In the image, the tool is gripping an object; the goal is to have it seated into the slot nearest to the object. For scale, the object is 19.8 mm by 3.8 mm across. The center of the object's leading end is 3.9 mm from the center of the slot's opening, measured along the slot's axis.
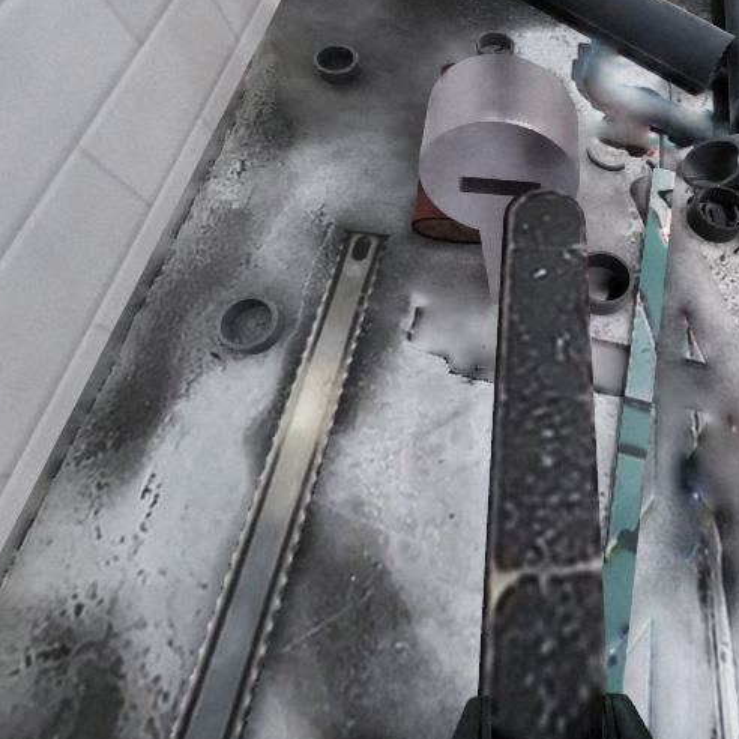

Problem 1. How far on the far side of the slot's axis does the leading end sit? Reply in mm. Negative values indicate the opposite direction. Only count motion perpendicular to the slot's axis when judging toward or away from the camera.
-4.1
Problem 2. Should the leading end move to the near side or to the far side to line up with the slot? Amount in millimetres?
far side, 4.1 mm
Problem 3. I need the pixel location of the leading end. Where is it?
(544, 191)
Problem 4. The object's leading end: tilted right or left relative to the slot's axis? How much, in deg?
0 degrees
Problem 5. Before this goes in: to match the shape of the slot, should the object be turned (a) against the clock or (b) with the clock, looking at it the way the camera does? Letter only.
b
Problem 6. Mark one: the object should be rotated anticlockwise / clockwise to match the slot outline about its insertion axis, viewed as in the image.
clockwise
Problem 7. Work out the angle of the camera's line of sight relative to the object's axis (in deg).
47 degrees
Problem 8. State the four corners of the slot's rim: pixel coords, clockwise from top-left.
(457, 176), (543, 183), (541, 198), (459, 191)
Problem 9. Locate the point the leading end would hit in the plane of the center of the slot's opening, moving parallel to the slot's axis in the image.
(544, 179)
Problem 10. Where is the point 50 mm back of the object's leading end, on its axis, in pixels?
(543, 382)
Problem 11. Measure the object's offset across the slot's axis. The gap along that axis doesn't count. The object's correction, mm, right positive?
-11.3 mm
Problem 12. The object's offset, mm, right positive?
11.3 mm
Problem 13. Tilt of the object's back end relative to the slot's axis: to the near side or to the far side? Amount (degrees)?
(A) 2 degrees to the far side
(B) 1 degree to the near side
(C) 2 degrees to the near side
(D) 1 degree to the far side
C
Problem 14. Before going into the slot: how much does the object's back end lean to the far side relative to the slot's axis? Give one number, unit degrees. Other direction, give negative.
-2
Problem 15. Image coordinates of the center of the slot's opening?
(500, 187)
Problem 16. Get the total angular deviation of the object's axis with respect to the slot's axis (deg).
2 degrees
